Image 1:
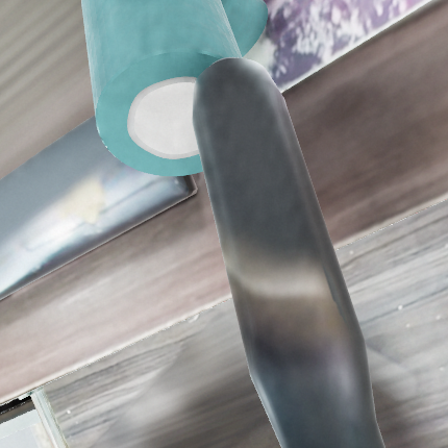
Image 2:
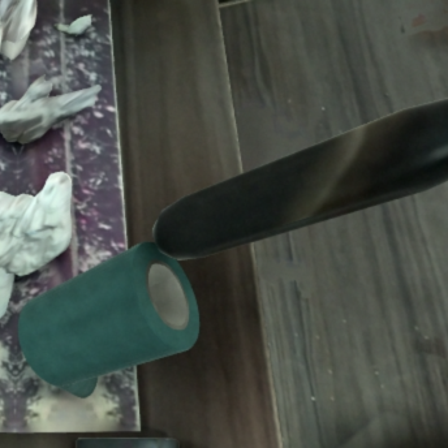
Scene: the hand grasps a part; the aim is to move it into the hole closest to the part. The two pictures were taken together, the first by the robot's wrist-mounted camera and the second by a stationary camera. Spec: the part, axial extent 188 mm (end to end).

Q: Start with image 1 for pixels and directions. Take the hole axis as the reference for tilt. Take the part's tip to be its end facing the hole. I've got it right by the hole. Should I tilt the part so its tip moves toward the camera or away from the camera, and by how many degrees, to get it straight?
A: Tip away from the camera, 7.6°

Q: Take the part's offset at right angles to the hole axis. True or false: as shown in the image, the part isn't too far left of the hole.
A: True

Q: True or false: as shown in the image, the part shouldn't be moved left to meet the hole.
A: False

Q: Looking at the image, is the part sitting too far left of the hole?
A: No

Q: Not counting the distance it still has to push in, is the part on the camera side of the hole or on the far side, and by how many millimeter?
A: On the camera side, 12 mm.
